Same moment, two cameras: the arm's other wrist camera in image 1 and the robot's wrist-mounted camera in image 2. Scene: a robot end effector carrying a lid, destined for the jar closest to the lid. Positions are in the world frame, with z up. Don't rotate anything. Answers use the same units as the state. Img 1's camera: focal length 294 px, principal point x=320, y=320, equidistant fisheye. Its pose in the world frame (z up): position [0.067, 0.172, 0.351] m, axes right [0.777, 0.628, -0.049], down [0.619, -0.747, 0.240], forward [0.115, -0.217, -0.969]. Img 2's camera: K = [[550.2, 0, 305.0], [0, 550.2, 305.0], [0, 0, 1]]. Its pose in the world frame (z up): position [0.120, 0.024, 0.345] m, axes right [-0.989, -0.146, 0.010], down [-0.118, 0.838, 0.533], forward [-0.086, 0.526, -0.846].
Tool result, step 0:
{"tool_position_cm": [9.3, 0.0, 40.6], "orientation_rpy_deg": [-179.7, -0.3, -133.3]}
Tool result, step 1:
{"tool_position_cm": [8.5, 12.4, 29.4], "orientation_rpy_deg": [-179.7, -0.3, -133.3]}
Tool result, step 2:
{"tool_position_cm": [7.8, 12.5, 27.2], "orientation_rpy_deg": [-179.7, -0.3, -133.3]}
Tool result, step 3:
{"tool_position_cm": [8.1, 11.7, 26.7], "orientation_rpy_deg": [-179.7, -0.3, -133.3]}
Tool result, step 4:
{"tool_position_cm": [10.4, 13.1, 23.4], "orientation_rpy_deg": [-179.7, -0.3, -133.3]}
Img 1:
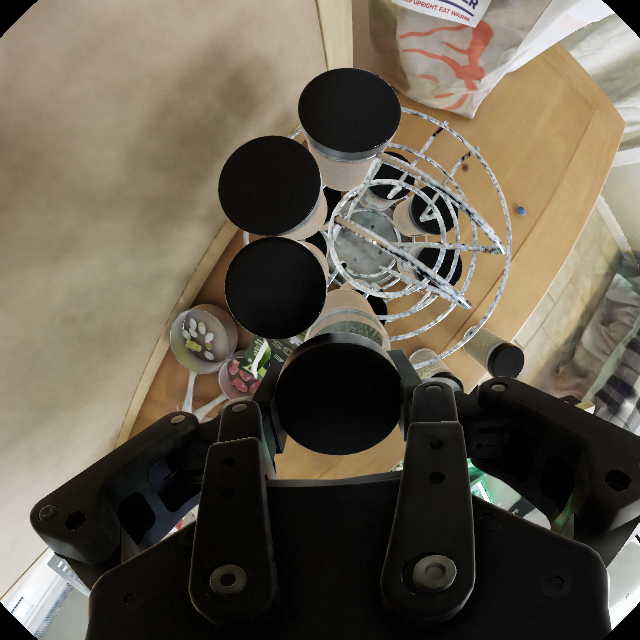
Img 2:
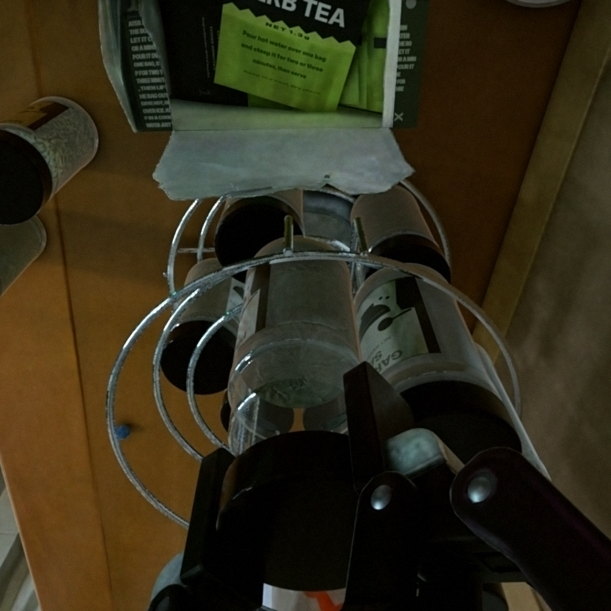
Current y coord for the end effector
13.1 cm

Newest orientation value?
[-179.7, -0.3, -133.3]

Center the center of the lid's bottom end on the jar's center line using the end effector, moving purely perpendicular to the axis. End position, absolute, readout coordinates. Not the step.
[10.7, 13.4, 23.4]

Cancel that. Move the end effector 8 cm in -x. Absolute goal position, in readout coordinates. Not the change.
[2.4, 13.1, 23.4]
